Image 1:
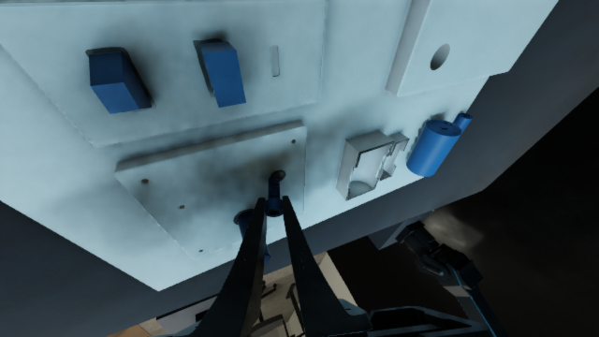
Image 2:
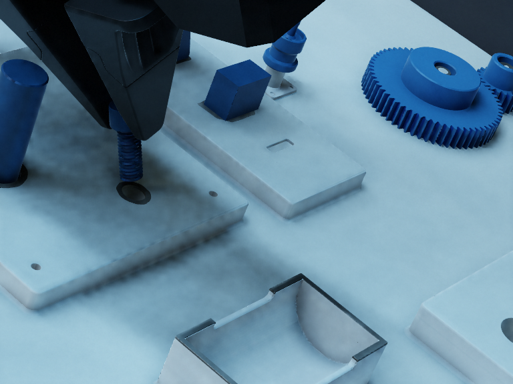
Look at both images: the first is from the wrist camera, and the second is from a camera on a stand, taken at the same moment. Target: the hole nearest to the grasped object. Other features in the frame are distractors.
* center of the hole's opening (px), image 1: [278, 176]
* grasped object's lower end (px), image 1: [273, 179]
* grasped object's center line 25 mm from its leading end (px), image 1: [274, 208]
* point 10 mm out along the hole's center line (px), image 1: [282, 184]
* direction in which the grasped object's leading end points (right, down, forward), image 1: [-0.09, -0.77, 0.63]
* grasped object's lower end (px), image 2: [131, 176]
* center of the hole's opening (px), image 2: [133, 192]
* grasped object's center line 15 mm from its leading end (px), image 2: [129, 138]
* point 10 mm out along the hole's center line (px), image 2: [142, 170]
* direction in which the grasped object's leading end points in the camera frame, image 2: [0.02, 0.89, 0.46]
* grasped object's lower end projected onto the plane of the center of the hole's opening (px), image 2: [128, 183]
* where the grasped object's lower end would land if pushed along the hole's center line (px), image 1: [272, 176]

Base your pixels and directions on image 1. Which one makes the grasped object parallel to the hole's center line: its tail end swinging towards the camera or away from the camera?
towards

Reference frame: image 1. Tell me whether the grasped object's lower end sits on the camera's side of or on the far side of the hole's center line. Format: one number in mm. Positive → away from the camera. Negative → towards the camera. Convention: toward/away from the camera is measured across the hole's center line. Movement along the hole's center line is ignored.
-3

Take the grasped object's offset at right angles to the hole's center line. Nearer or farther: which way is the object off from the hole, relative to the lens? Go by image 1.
Nearer

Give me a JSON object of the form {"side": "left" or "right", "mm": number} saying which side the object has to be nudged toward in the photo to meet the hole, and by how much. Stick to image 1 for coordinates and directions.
{"side": "right", "mm": 4}

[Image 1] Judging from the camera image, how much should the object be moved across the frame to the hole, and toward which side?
4 mm toward the right

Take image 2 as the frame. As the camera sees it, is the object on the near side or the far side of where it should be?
the far side

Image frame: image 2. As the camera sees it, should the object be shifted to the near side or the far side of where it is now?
the near side
